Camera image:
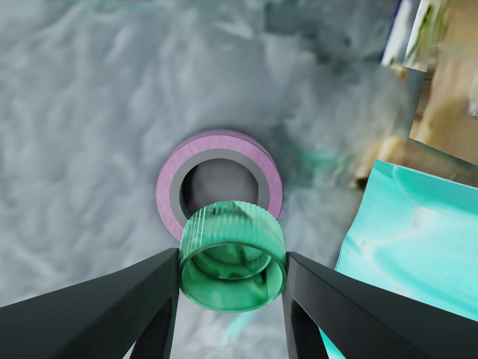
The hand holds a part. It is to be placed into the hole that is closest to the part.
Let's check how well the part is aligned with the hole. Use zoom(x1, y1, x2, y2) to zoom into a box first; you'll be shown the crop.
zoom(90, 90, 330, 330)
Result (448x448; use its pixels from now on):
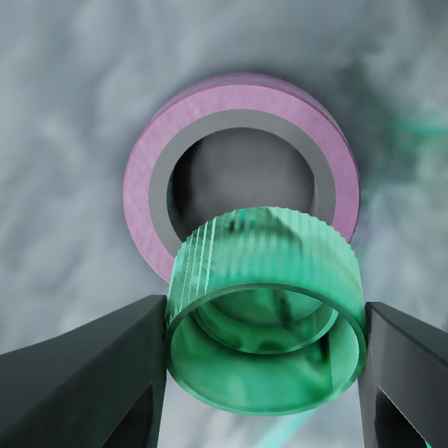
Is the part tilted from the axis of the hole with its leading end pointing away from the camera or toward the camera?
toward
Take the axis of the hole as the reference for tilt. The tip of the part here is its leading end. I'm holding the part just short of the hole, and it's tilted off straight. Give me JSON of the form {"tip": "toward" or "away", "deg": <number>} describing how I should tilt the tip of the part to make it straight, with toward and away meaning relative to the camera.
{"tip": "away", "deg": 19}
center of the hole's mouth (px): (242, 201)
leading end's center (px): (266, 274)
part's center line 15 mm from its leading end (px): (264, 345)
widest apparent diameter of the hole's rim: 152 px
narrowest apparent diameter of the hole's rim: 143 px
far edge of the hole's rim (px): (240, 270)
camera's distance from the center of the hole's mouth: 15.0 cm
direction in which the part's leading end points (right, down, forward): [0.00, -0.58, 0.82]
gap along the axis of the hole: 37.5 mm
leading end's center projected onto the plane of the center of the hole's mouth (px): (264, 201)
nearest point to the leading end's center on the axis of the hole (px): (236, 275)
